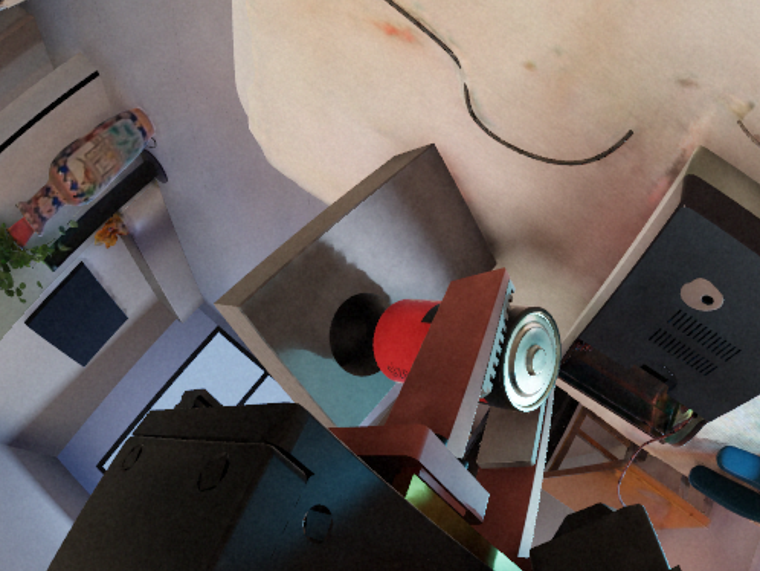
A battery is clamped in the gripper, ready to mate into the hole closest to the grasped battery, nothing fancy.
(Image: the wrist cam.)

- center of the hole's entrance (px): (365, 334)
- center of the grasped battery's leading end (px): (406, 340)
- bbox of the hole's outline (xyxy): [329, 293, 398, 376]
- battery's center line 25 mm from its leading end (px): (454, 348)
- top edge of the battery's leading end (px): (412, 299)
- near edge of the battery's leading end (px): (372, 336)
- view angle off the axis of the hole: 34.7°
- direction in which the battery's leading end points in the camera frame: [-0.66, -0.03, 0.75]
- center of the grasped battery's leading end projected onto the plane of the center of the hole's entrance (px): (384, 337)
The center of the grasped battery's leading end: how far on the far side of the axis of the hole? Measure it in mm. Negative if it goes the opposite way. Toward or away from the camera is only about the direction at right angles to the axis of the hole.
9
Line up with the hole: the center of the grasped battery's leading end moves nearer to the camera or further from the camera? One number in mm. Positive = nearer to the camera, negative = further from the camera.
9
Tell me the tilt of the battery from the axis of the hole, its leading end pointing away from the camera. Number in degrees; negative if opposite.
-1.3
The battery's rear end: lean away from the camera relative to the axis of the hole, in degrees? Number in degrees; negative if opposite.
1.3
